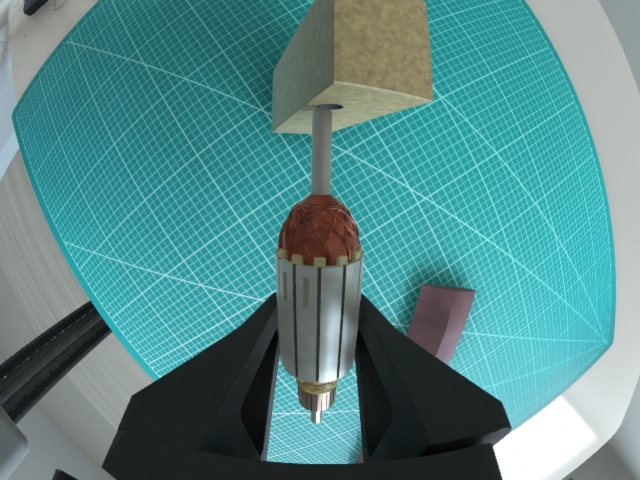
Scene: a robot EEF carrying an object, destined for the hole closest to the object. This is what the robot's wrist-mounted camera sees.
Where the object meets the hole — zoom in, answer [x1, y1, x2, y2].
[290, 90, 410, 210]
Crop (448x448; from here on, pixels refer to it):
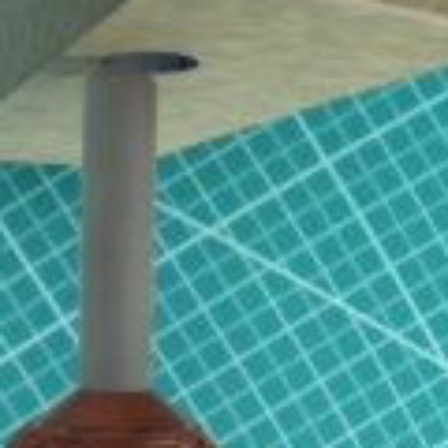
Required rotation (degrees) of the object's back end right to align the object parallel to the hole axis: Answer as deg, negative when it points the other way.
0.3
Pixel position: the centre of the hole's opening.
x=149, y=62
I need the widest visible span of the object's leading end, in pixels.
75 px
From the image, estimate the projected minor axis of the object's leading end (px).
13 px
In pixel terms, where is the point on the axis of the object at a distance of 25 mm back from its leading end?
x=115, y=348
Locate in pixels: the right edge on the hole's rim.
x=199, y=64
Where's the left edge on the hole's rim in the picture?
x=99, y=62
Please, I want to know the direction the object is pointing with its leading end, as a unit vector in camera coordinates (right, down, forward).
[0.02, -0.96, -0.28]
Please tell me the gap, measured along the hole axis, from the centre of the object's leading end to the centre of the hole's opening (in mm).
1.5 mm
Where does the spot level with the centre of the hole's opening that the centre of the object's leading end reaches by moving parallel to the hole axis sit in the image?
x=120, y=57
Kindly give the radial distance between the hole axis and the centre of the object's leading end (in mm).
3.3 mm
